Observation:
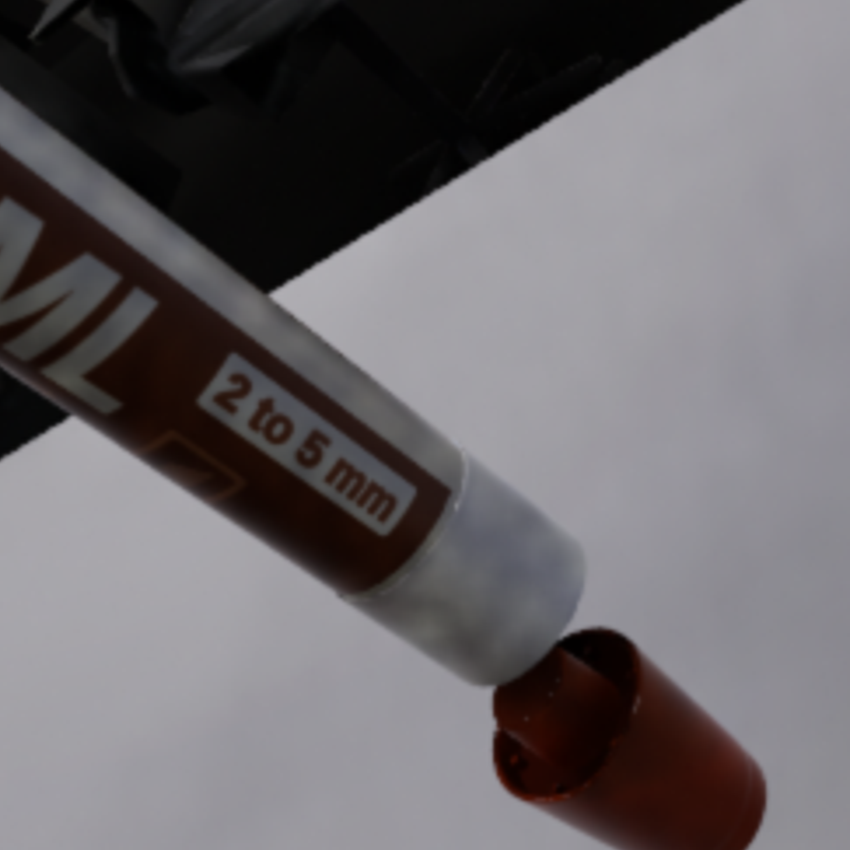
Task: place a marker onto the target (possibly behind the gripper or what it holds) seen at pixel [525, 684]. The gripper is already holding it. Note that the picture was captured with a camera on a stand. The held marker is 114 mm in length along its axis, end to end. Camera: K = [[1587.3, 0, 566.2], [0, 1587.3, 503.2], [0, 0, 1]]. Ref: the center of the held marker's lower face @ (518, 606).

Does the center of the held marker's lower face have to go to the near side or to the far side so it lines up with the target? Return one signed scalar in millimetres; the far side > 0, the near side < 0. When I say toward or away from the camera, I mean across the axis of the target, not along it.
-8
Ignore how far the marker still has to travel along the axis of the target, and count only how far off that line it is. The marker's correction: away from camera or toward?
Toward the camera.
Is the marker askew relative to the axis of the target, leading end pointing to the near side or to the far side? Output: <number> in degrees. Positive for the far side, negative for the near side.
-1
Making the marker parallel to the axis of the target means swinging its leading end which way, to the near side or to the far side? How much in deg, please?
1° to the far side
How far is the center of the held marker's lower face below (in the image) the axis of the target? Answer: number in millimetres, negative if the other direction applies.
-5
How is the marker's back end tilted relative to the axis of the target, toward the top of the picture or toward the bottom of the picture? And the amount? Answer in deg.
1° down
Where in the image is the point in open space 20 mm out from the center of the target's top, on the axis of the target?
(371, 574)
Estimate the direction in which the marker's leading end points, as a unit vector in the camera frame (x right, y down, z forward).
[0.66, 0.53, 0.54]
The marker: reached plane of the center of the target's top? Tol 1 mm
yes
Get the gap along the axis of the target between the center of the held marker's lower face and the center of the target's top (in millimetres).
0
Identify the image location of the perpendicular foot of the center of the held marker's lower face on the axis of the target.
(523, 682)
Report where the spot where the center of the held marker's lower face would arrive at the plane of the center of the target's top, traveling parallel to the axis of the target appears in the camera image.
(520, 608)
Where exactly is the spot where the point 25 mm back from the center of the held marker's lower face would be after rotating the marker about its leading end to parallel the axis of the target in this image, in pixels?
(330, 465)
